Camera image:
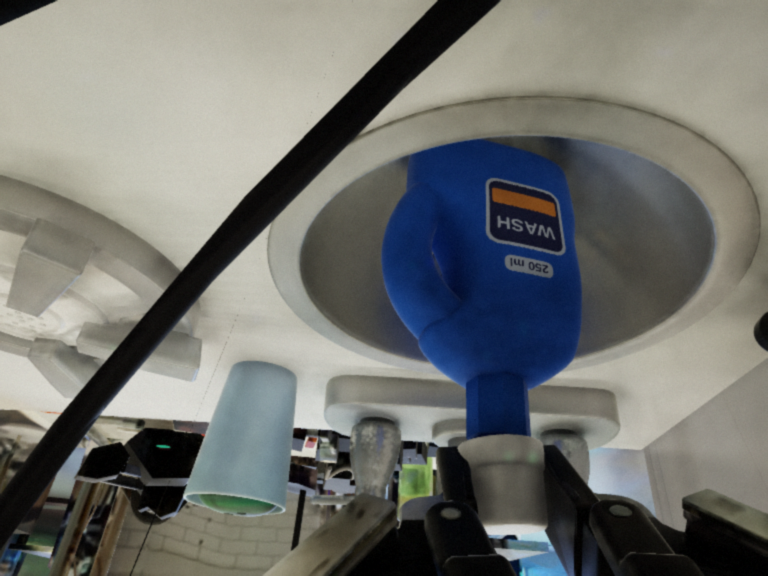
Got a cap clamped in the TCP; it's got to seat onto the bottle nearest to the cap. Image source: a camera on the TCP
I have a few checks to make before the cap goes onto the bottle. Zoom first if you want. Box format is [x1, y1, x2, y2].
[380, 376, 580, 576]
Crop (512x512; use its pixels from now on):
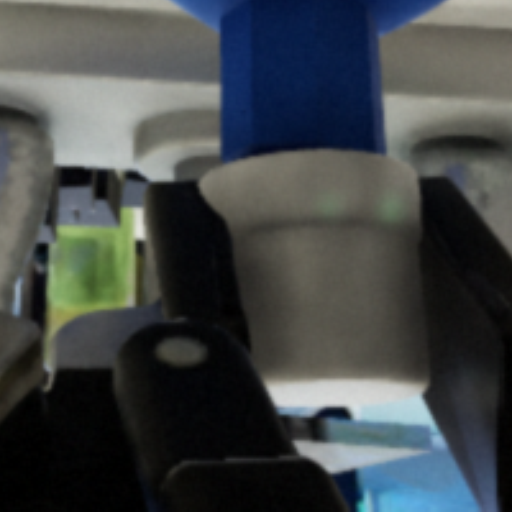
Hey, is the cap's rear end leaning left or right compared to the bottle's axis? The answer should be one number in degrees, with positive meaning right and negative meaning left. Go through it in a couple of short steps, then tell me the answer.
Leading end at (305, 181)
20 mm back along its center line: (326, 364)
If it were straight, that would be at (313, 364)
The difference has a component of 13.4 px right
At about 9.36 px/mm, that's 13.4 / 9.36 = 1.4 mm
Its rear end leans asin(1.4 / 20) = 4° that way, so its leading end points left
Answer: 4
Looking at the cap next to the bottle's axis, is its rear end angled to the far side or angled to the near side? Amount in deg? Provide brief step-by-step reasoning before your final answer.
If it were straight, the cap would be seen about 73° from end-on
It's seen about 74° from end-on
Its rear end leans 74 - 73 = 1° to the far side, so its leading end points to the near side
Answer: Far side, 1°
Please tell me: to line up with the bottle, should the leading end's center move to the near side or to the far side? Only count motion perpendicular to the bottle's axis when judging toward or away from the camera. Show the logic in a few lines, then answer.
Leading end at (305, 181), bottle at (303, 166)
Gap along the axis ≈ 3.6 mm
Pushed straight on, it lands at (304, 151)
Its miss has a component of 15.3 px to the near side
Scale that way ≈ 2.58 px/mm
Offset = 15.3 / 2.58 = 5.9 mm
Answer: Far side
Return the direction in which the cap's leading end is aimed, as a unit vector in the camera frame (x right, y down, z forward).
[0.00, -0.84, 0.54]
